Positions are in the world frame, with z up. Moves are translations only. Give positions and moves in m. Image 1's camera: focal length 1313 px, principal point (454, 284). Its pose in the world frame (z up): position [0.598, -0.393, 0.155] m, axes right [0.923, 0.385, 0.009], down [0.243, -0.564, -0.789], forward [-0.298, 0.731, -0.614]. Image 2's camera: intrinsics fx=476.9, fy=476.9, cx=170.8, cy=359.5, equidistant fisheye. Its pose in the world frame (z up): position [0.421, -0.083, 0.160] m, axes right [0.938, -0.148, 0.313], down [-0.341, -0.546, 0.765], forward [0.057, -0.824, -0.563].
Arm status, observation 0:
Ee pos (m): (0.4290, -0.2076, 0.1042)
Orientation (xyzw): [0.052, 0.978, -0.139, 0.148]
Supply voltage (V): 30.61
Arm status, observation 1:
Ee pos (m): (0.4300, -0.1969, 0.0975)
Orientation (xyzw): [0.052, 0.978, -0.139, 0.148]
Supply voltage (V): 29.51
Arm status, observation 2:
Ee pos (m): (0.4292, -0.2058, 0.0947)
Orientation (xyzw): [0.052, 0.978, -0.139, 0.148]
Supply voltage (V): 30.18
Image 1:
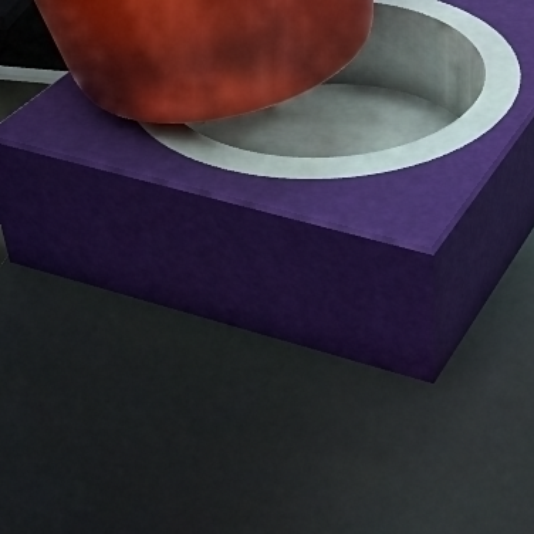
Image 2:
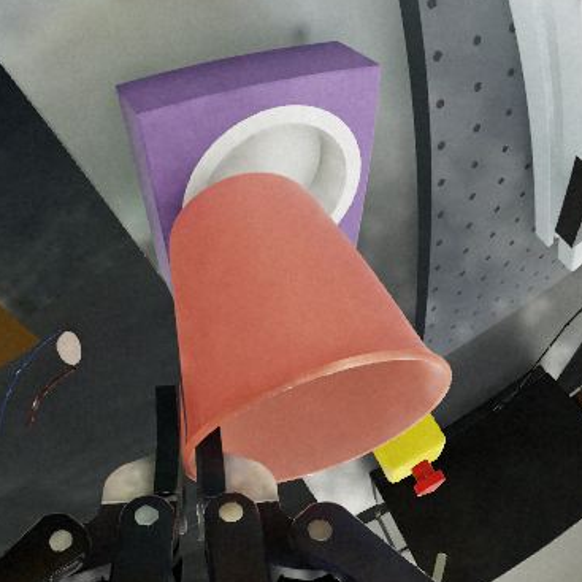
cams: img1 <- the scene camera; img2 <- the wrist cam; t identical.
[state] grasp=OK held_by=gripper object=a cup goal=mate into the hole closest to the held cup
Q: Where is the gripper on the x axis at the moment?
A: 0.4292
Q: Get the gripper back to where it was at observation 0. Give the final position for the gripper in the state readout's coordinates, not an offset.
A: (0.4290, -0.2076, 0.1042)
